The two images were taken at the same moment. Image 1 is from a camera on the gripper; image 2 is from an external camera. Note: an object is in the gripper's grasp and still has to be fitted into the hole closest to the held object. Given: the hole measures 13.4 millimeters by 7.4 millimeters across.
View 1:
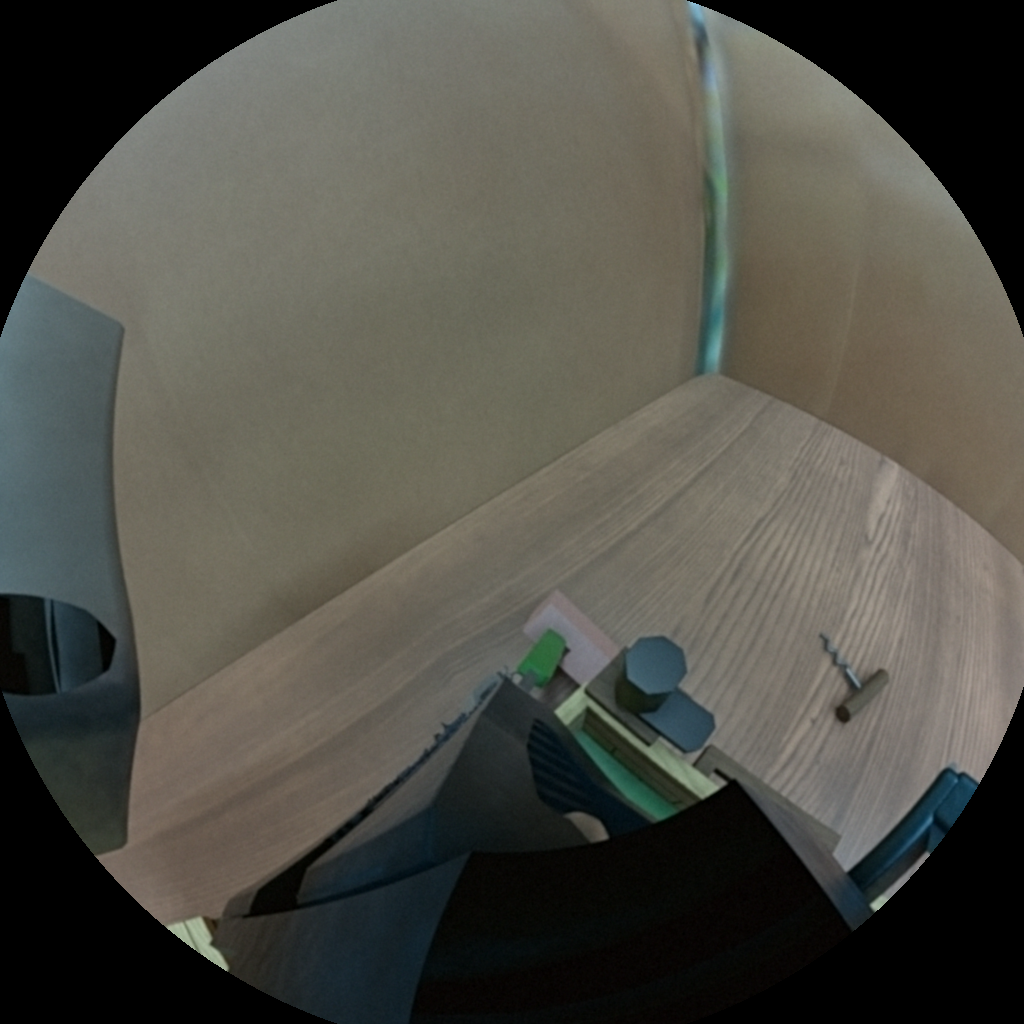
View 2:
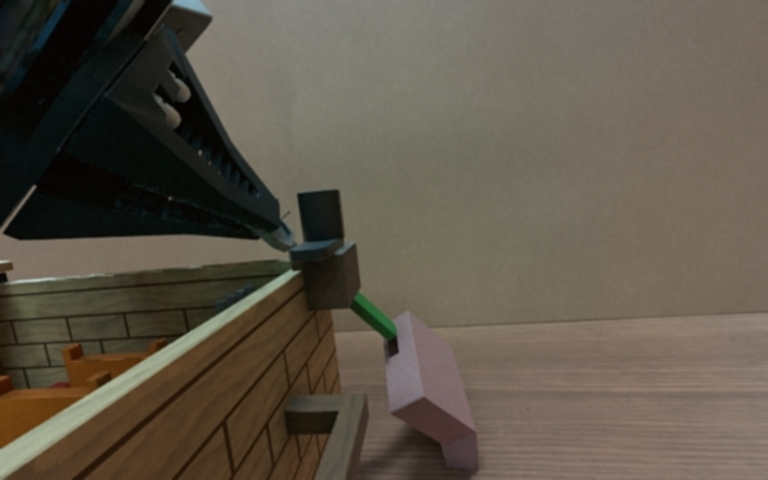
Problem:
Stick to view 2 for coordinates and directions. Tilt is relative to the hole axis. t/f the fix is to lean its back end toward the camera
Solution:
true
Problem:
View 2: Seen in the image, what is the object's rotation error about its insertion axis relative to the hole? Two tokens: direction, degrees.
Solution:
anticlockwise 7.2
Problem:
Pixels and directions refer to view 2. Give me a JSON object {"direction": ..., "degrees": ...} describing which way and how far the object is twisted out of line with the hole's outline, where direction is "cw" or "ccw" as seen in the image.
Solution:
{"direction": "ccw", "degrees": 7.2}
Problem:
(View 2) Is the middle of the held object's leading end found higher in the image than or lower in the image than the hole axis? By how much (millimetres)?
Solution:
higher, 5.8 mm
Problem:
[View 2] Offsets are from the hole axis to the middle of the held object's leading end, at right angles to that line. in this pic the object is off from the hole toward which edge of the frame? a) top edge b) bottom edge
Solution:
a
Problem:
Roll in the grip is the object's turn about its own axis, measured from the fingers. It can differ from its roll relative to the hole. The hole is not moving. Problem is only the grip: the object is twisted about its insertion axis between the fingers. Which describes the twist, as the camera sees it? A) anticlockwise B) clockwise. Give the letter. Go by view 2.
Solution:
A
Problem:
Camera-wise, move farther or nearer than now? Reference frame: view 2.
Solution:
Nearer
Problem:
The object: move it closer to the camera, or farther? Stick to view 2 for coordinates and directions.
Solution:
Closer
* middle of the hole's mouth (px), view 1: [557, 647]
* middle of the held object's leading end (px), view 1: [554, 638]
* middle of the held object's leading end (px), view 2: [393, 333]
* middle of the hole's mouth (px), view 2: [393, 345]
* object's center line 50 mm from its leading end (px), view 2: [335, 283]
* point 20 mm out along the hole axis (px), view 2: [371, 329]
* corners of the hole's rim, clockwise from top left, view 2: [387, 339], [396, 334], [399, 352], [389, 358]
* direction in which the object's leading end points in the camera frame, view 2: [0.64, 0.66, 0.40]
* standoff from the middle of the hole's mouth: 3.7 mm
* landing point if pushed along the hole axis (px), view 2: [396, 336]
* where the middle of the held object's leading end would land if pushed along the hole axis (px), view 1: [555, 636]
